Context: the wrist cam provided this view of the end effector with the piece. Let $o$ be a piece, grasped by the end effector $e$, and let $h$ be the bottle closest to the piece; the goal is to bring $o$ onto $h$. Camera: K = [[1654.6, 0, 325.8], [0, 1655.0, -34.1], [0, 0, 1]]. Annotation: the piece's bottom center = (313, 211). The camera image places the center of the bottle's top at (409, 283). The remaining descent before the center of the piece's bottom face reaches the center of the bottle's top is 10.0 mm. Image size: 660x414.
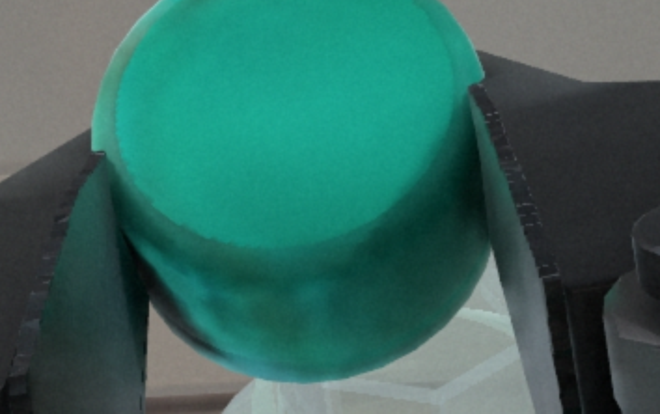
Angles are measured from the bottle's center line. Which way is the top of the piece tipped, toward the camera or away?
toward

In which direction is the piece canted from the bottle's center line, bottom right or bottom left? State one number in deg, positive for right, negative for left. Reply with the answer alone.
3

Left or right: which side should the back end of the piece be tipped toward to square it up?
Right

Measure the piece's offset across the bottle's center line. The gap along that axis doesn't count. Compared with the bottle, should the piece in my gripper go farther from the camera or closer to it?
It should go closer to the camera.

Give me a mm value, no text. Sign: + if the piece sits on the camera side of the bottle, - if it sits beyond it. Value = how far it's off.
-0.6
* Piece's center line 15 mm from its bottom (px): (288, 114)
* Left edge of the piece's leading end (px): (132, 237)
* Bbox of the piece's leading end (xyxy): [133, 59, 498, 385]
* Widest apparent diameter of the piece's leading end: 369 px
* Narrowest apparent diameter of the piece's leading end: 321 px
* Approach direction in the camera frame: [0.09, 0.76, 0.64]
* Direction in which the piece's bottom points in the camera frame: [0.12, 0.61, 0.78]
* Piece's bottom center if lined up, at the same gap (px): (402, 206)
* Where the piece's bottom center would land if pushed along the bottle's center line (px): (324, 287)
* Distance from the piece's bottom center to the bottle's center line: 7.5 mm
